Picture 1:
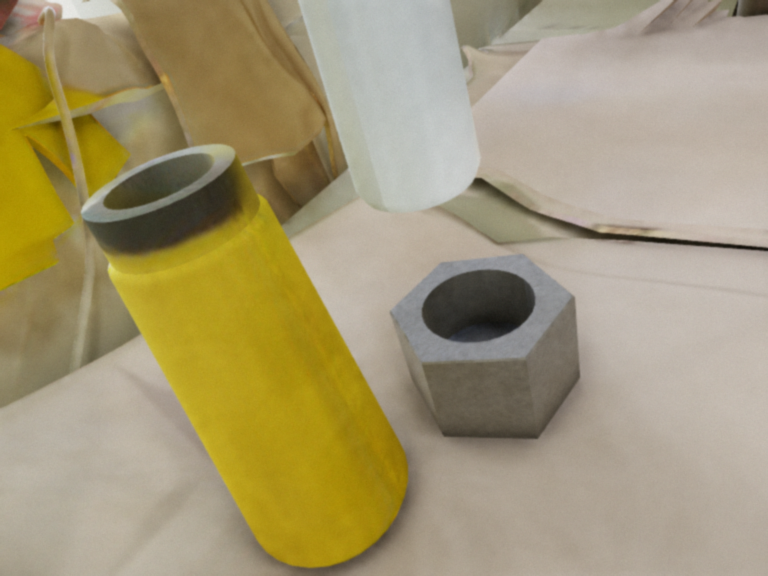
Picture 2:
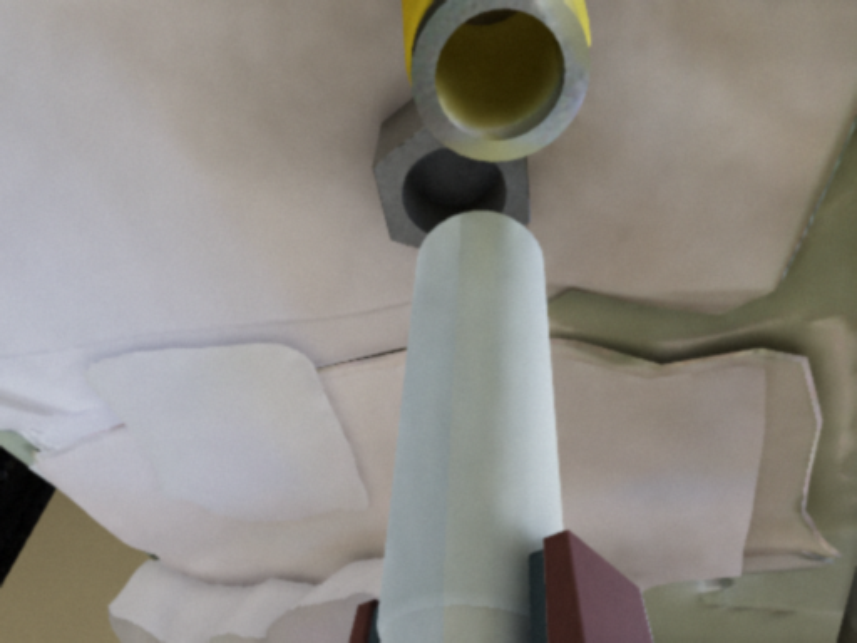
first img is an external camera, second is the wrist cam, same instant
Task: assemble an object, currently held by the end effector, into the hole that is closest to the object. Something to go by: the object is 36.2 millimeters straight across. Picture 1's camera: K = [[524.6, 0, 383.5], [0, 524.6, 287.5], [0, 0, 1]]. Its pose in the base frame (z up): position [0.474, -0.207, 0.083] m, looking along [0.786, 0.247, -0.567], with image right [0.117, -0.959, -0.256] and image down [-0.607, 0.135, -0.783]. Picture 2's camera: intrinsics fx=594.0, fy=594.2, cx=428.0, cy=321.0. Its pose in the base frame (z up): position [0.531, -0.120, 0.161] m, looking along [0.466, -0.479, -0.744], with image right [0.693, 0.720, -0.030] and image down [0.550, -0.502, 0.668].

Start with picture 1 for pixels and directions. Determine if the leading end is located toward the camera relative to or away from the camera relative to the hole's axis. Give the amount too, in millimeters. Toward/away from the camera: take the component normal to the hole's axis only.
away, 2.0 mm

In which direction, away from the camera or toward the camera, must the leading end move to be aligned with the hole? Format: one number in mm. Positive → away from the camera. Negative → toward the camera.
-2.0

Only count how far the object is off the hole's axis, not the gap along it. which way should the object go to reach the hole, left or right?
right

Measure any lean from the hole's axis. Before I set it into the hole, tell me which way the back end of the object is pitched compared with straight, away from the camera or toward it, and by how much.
Toward the camera by 4°

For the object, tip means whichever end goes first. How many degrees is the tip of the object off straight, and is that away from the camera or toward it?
4°, away from the camera
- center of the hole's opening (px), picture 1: (476, 303)
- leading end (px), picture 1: (418, 179)
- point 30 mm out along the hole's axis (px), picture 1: (461, 226)
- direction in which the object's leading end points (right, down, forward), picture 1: [0.26, 0.74, 0.62]
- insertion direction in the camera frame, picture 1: [0.26, 0.78, 0.57]
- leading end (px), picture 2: (479, 260)
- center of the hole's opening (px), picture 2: (454, 196)
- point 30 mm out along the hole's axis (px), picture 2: (454, 243)
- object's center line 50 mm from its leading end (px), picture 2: (477, 383)
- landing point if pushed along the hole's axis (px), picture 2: (475, 181)
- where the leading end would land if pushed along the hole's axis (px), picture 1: (449, 305)
